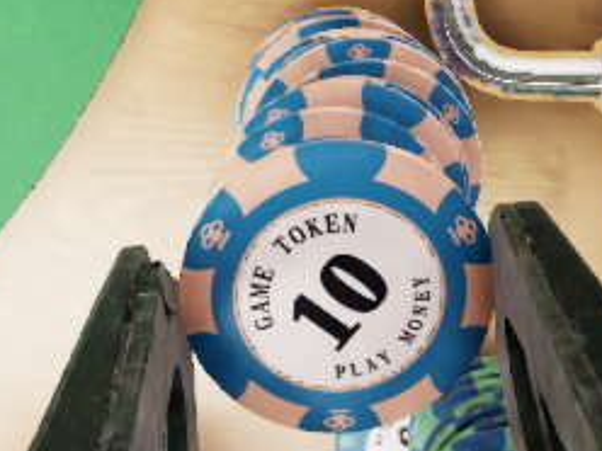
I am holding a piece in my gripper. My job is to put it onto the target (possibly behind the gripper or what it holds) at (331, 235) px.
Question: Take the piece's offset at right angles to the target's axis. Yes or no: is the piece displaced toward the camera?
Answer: Yes
